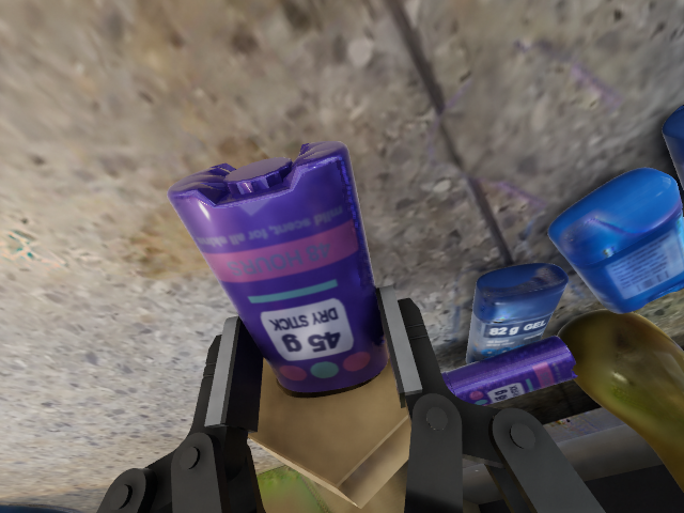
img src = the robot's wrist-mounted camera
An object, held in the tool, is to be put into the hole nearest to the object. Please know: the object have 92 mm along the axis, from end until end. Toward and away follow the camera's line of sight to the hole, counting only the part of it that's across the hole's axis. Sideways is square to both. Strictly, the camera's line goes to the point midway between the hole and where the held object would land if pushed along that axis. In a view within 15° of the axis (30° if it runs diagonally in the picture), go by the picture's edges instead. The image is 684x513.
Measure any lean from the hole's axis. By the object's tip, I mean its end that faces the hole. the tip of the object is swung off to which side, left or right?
left
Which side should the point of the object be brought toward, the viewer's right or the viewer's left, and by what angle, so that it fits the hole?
The viewer's right, 3.8°
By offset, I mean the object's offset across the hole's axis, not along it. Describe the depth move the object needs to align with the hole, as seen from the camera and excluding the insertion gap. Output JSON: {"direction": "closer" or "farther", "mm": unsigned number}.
{"direction": "farther", "mm": 1.9}
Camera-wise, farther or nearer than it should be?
Nearer
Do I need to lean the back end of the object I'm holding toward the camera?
Yes.
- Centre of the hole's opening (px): (329, 363)
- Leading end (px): (332, 360)
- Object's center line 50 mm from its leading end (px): (300, 279)
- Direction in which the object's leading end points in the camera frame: [0.21, 0.80, 0.56]
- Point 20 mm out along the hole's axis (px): (317, 340)
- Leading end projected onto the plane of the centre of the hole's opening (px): (334, 365)
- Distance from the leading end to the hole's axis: 2.6 mm
